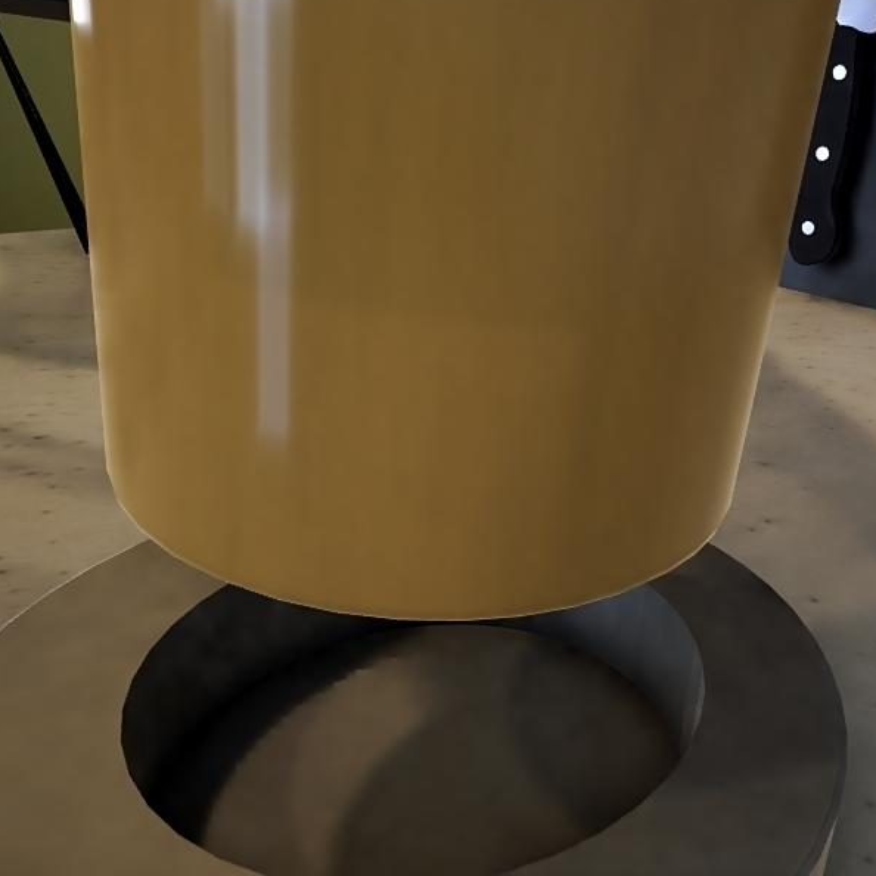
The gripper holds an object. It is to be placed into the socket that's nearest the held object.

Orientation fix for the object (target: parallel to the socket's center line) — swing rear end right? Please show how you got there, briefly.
Leading end at (453, 453)
30 mm back along its center line: (478, 154)
If it were straight, that would be at (466, 150)
The difference has a component of 11.8 px right
At about 11.68 px/mm, that's 11.8 / 11.68 = 1.0 mm
Its rear end leans asin(1.0 / 30) = 2° that way, so its leading end points left
Final answer: No
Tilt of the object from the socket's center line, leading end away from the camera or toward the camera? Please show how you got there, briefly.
If it were straight, the object would be seen about 65° from end-on
It's seen about 63° from end-on
Its rear end leans 65 - 63 = 2° toward the camera, so its leading end points away from the camera
Final answer: Away
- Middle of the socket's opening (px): (442, 658)
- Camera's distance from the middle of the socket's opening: 10.5 cm
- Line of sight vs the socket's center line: 53 deg
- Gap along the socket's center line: 24.6 mm
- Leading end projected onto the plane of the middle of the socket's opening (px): (444, 654)
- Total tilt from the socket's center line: 3 deg
